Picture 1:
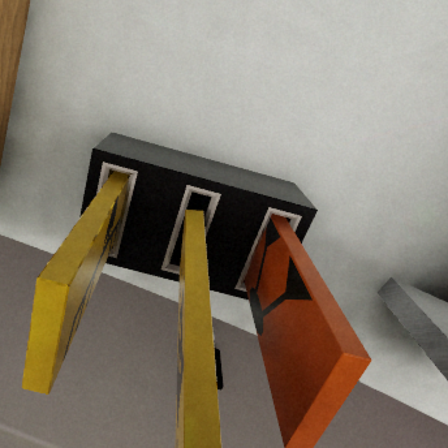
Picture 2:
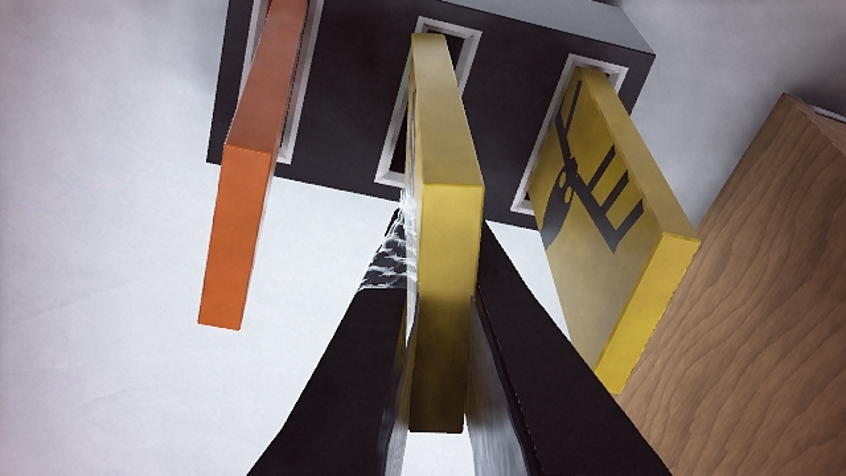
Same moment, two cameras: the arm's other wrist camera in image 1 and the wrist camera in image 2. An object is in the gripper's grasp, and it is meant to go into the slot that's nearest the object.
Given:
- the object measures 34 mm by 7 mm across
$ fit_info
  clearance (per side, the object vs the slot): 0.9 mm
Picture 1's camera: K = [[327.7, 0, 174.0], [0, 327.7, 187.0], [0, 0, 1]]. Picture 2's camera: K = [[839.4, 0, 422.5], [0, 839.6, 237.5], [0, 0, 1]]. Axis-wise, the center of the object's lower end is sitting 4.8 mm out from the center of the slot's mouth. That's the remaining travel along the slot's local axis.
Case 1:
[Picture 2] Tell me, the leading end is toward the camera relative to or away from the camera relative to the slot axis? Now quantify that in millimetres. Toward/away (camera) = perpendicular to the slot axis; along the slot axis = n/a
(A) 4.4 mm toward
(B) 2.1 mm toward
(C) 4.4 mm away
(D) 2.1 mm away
B
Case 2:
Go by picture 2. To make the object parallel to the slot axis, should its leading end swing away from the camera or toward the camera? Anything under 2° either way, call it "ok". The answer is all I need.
Toward
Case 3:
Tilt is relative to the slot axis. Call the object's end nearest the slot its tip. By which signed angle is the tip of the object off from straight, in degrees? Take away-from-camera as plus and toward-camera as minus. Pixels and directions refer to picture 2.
+10°
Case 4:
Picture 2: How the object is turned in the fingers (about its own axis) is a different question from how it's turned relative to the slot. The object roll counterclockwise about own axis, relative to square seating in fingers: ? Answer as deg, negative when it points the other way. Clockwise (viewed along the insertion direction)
-1
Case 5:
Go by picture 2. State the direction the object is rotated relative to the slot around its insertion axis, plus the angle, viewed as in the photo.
counterclockwise, 11°
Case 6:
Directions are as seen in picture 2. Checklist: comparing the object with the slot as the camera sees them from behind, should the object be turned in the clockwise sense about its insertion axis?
Yes
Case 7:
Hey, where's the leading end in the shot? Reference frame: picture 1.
[190, 244]
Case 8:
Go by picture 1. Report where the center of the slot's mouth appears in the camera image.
[189, 233]
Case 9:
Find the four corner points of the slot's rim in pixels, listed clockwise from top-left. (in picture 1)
[189, 190], [215, 196], [189, 273], [166, 267]
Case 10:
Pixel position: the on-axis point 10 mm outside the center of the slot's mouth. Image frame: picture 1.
[189, 246]
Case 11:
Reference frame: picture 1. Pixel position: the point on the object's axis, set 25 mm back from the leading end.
[191, 292]
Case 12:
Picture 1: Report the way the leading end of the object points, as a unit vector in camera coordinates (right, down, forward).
[0.03, -0.51, 0.86]
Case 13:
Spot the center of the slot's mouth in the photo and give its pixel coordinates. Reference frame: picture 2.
[425, 110]
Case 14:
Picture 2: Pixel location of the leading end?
[423, 111]
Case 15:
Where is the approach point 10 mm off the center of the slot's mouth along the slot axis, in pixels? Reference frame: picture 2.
[427, 130]
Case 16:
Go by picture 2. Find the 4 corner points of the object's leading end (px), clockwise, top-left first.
[411, 32], [444, 33], [435, 185], [404, 183]
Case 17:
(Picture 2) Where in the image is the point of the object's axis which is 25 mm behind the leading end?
[427, 146]
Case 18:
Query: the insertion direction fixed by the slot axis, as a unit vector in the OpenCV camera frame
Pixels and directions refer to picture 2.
[-0.04, -0.55, 0.83]
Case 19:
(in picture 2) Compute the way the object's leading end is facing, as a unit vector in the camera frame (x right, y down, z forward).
[-0.03, -0.41, 0.91]
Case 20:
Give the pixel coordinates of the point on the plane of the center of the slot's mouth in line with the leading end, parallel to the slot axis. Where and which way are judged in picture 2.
[422, 102]
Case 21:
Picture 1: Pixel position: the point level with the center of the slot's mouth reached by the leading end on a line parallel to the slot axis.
[190, 238]
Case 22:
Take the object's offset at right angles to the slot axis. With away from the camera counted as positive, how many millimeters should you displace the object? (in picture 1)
-2.1 mm
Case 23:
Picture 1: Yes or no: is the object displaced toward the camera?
No
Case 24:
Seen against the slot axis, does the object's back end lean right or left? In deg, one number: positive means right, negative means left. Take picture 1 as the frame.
1
